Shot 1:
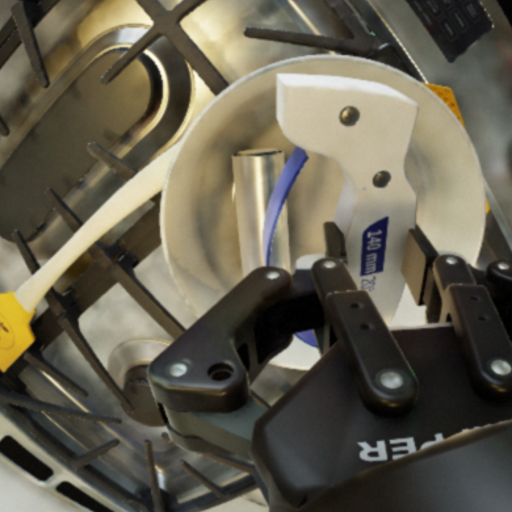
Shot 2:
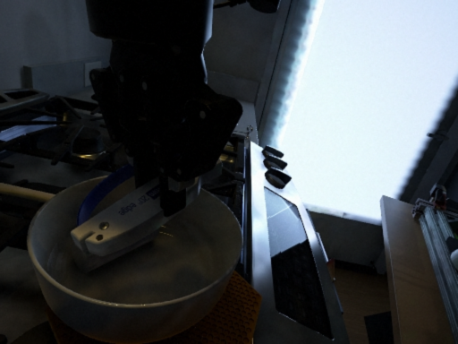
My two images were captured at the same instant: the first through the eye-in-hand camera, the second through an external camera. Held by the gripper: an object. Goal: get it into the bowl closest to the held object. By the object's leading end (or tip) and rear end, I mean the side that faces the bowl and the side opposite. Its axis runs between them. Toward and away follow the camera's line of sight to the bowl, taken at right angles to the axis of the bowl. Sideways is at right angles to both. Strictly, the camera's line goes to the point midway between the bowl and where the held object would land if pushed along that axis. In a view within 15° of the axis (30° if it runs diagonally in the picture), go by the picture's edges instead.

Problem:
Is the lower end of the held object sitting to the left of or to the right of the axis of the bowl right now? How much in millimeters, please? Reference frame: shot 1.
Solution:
0 mm
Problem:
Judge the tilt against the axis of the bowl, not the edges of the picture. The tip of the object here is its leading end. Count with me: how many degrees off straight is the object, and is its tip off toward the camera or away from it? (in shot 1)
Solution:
18 degrees, toward the camera.
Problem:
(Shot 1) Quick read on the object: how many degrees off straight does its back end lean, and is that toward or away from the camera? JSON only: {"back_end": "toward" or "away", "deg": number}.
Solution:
{"back_end": "away", "deg": 18}
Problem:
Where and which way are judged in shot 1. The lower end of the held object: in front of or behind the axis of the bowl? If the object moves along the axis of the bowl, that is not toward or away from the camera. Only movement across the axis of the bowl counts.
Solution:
in front
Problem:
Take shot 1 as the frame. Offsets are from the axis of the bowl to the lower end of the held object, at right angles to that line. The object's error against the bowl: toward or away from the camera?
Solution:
Toward
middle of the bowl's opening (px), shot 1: (333, 231)
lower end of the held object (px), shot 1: (333, 231)
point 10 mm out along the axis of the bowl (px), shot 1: (337, 237)
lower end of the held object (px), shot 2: (153, 194)
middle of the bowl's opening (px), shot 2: (146, 221)
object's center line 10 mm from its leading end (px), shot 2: (152, 186)
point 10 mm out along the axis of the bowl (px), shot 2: (147, 212)
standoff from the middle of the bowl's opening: 23 mm
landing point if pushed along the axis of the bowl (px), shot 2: (150, 216)
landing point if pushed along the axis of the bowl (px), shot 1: (325, 217)
